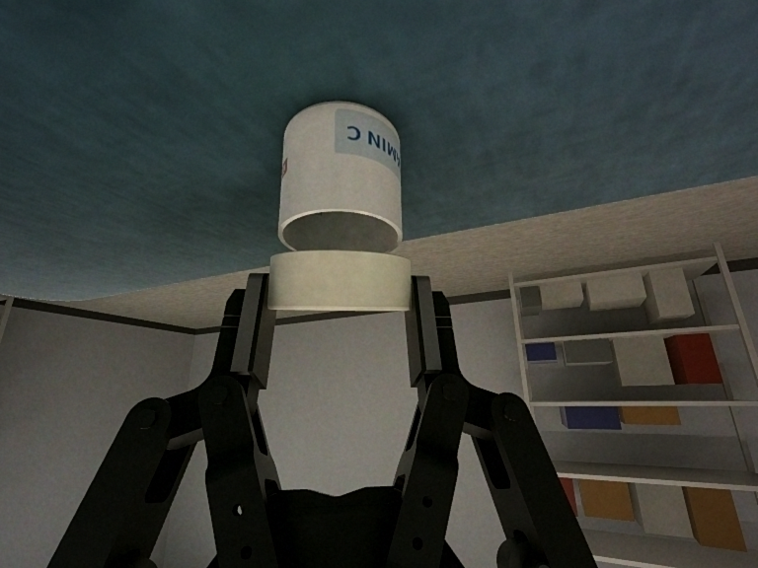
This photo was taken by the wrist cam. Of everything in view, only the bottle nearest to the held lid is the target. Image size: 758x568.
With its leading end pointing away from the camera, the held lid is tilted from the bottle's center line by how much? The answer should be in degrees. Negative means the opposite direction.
-13.7
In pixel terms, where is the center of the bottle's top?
(341, 239)
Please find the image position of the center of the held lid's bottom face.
(341, 260)
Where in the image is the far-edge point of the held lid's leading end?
(341, 267)
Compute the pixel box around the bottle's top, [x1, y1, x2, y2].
[278, 208, 402, 261]
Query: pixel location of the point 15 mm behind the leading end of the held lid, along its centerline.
(341, 299)
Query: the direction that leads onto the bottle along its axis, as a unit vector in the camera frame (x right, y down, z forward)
[-0.02, -0.95, 0.30]
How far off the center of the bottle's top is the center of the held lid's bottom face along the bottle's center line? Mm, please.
9.1 mm
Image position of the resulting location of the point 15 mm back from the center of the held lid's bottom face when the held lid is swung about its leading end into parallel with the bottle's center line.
(341, 297)
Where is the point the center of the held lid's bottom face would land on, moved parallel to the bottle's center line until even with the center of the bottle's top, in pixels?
(342, 239)
